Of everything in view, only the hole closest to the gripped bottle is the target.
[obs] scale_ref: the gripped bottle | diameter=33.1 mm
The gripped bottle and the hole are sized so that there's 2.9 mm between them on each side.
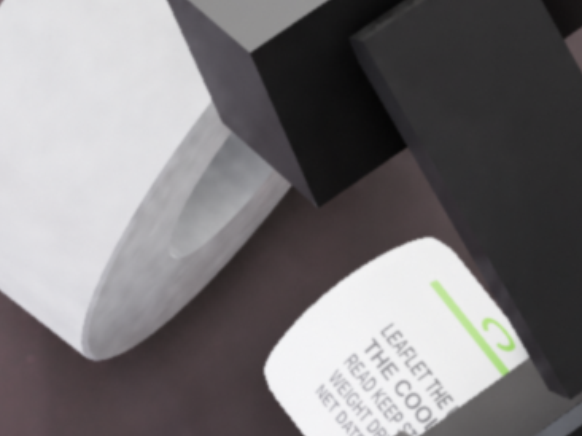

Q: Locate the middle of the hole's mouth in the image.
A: [254, 150]
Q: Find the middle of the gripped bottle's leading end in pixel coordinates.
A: [349, 304]
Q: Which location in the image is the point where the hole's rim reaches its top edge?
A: [335, 43]
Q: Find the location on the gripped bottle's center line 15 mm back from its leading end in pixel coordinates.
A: [411, 384]
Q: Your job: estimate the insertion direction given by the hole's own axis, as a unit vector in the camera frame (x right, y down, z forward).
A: [-0.78, -0.59, 0.20]
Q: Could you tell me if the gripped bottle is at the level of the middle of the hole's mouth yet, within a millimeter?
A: no
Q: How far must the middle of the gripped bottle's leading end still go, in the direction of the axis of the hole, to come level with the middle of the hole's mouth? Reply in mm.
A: 24.5 mm
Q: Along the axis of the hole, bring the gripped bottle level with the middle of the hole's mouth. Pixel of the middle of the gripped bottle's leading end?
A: [217, 203]
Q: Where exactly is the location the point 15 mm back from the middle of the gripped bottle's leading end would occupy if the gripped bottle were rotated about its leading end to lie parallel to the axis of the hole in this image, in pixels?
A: [431, 367]
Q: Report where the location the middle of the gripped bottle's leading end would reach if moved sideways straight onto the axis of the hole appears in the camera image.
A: [387, 251]
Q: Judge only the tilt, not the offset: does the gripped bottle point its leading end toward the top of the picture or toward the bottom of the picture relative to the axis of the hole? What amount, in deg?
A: 14° up
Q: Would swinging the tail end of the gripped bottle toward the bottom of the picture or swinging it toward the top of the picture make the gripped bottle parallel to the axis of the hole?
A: up
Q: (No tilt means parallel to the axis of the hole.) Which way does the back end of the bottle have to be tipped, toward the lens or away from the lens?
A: Away from the lens
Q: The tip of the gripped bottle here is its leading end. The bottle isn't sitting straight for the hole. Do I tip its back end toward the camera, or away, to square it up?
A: Away
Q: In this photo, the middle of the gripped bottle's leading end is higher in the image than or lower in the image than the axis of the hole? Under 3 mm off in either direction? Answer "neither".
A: lower
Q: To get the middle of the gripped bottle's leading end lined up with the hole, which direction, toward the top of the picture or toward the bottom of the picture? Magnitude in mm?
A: 9.5 mm up
